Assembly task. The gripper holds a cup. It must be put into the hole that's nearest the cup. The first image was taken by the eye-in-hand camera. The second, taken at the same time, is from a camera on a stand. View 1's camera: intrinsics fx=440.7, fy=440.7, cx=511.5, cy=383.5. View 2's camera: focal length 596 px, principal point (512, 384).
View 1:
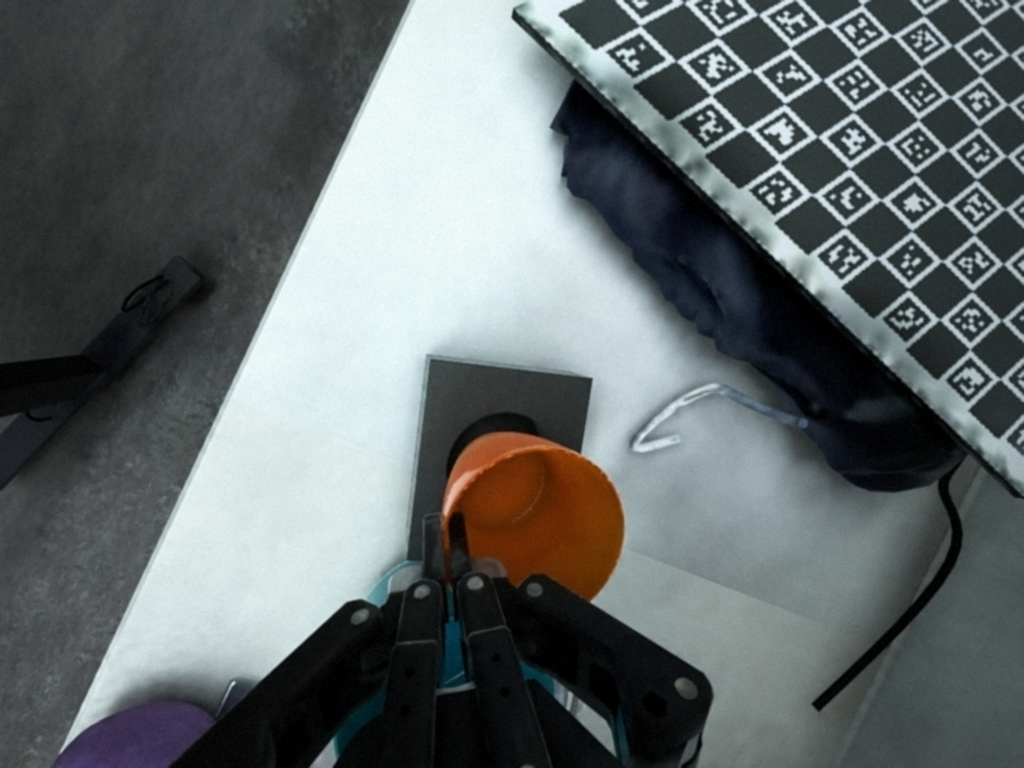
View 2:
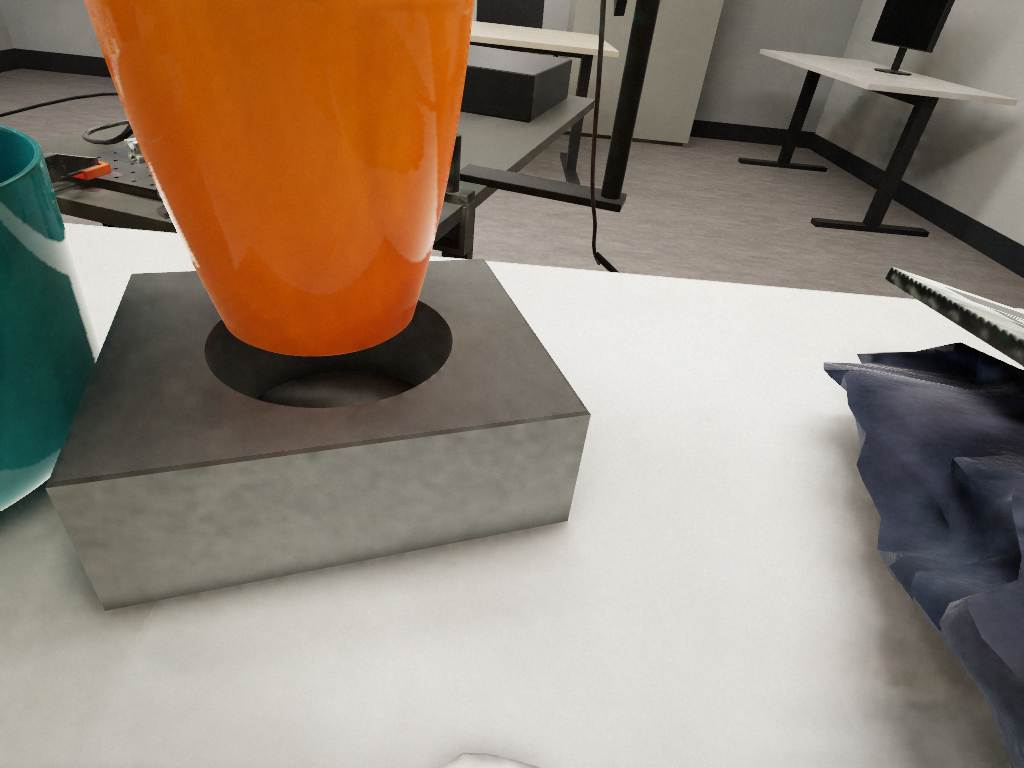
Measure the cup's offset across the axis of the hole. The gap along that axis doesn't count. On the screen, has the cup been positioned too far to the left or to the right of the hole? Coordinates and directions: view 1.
It has been positioned too far to the left.
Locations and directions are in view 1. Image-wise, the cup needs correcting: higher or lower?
Higher
